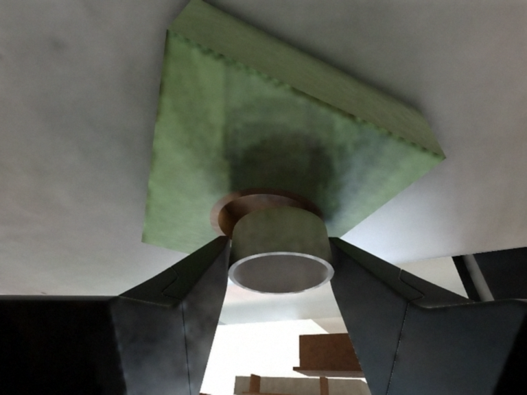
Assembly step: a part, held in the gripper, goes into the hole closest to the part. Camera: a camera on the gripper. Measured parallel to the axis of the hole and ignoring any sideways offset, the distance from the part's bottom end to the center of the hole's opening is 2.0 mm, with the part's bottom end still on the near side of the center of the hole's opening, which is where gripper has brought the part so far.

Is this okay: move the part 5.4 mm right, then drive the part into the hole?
No. That move goes the wrong way. Swing the part's tail end 3 degrees left, pivoting on its leading end. Move the part 5.4 mm left. Then guide it straight in.
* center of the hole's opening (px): (266, 226)
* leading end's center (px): (279, 231)
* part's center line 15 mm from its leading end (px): (280, 265)
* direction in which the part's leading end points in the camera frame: [0.02, -0.78, 0.62]
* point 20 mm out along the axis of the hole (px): (263, 271)
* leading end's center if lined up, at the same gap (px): (266, 230)
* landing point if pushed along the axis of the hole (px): (279, 227)
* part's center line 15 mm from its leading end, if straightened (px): (278, 265)
